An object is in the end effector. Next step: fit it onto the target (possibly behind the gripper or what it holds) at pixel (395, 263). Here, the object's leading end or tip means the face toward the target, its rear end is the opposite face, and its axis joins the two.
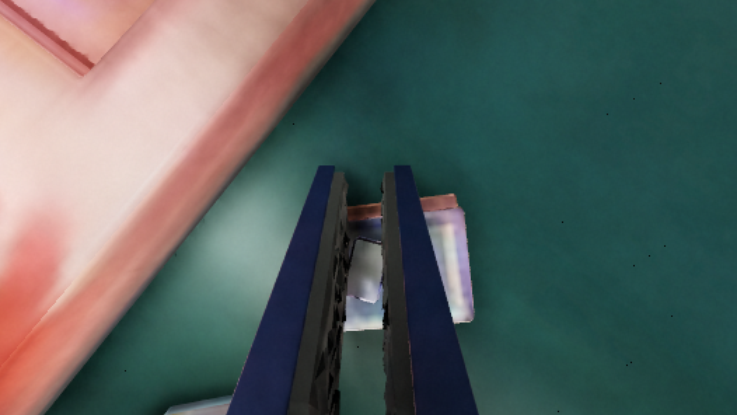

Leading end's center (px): [366, 267]
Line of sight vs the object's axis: 10°
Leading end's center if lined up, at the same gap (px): [398, 266]
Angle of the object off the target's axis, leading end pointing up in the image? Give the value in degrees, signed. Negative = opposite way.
1
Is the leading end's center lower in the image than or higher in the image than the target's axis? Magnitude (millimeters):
Lower, 0.4 mm
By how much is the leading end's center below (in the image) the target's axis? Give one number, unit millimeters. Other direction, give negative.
0.4
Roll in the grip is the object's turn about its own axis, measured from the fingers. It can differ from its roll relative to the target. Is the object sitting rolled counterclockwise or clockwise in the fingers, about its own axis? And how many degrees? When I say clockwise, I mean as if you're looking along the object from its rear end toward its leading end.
Clockwise, 14°
